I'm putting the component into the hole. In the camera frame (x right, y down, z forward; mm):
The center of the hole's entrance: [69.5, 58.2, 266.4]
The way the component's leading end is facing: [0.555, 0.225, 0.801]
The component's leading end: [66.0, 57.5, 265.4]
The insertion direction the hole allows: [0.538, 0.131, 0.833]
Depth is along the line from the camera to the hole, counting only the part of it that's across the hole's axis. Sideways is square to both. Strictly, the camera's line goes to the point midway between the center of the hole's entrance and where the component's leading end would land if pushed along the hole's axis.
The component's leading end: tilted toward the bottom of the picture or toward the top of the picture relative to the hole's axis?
down
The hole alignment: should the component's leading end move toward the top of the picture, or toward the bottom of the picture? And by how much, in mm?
down, 1.0 mm
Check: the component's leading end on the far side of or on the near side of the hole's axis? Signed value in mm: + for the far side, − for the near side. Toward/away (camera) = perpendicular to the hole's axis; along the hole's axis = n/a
2.1
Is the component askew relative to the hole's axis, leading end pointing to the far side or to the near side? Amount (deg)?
0 degrees
